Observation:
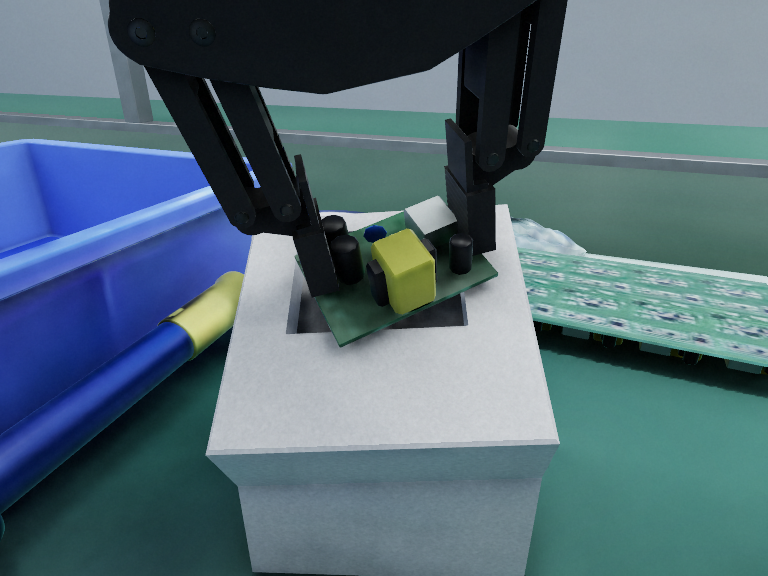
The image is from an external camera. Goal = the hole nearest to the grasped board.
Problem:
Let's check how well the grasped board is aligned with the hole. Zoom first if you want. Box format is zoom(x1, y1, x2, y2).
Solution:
zoom(190, 150, 610, 570)
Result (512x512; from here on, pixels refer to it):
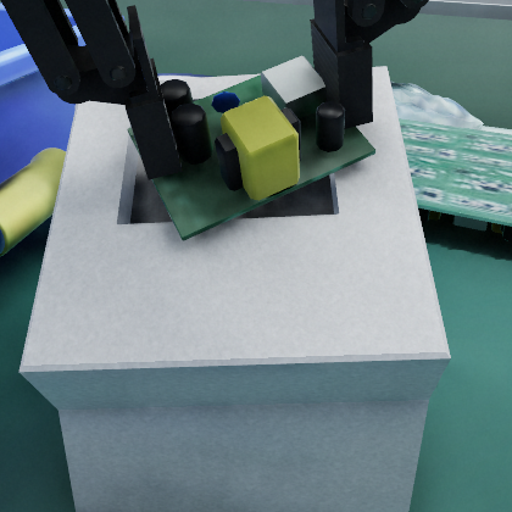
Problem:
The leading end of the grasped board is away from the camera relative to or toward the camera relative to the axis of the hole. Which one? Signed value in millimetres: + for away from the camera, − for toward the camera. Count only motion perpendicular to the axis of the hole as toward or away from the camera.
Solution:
0.5
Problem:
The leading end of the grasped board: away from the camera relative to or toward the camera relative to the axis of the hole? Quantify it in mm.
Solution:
Away, 0.5 mm
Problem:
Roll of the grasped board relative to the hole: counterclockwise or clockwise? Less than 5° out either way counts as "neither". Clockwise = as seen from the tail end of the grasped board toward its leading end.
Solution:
Counterclockwise
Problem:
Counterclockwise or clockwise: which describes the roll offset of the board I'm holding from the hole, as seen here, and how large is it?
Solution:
Counterclockwise, 25°.
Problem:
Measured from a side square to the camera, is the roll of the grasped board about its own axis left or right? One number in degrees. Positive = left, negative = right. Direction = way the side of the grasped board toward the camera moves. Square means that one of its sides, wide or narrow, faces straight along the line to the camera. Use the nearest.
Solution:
-20
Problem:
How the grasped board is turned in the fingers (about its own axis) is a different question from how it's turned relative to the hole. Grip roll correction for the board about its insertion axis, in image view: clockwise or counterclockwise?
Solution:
clockwise
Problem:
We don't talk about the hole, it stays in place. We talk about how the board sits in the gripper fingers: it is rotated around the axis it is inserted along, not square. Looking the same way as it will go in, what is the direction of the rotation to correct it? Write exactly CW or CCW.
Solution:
CW
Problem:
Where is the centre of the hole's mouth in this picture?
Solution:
(227, 153)
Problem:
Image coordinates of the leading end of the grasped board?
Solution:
(246, 142)
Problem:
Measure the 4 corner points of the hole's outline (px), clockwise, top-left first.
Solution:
(133, 102), (324, 91), (339, 214), (116, 224)
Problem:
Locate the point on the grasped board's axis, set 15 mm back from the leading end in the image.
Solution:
(240, 97)
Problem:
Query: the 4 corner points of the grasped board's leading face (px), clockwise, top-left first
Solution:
(127, 132), (298, 62), (376, 154), (182, 241)
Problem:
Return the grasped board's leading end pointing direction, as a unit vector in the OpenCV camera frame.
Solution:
[0.10, 0.62, 0.78]
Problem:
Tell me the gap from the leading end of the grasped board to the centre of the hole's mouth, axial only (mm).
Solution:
2.5 mm
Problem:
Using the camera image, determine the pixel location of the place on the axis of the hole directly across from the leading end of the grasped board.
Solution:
(226, 146)
